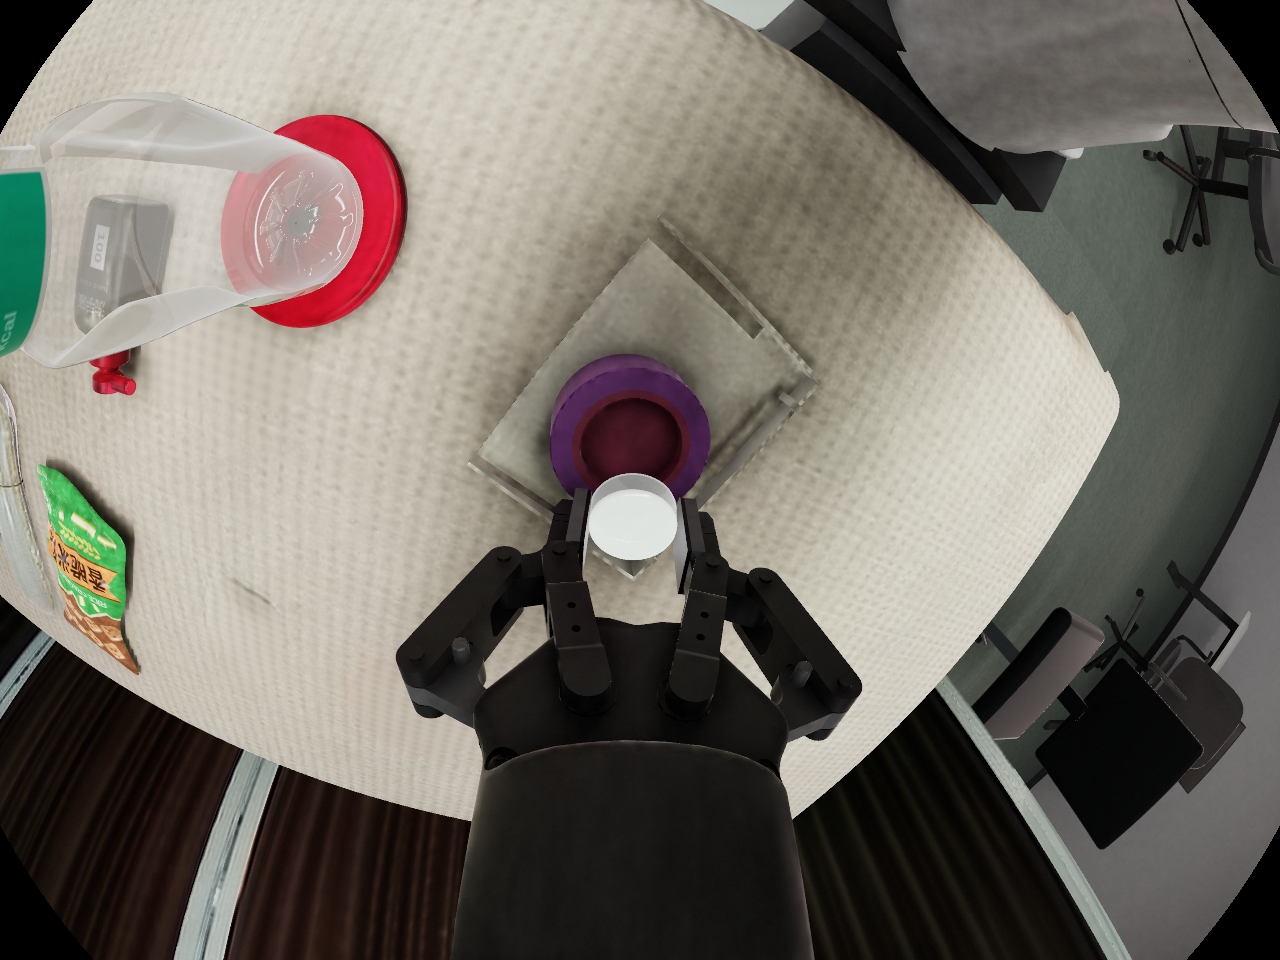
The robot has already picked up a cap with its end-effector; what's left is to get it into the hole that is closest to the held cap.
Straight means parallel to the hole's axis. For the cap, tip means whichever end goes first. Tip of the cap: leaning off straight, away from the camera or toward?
Toward
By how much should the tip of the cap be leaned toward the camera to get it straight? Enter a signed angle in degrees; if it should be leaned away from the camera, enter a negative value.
-4.3°
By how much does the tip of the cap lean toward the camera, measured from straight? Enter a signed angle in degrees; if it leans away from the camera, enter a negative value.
4.3°
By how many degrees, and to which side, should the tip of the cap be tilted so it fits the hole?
9.7° to the left
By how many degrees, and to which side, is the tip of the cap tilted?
9.7° to the right
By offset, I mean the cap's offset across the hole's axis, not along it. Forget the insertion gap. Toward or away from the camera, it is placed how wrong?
Too far away from the camera
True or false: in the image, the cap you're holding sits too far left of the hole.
True
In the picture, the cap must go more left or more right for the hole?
More right
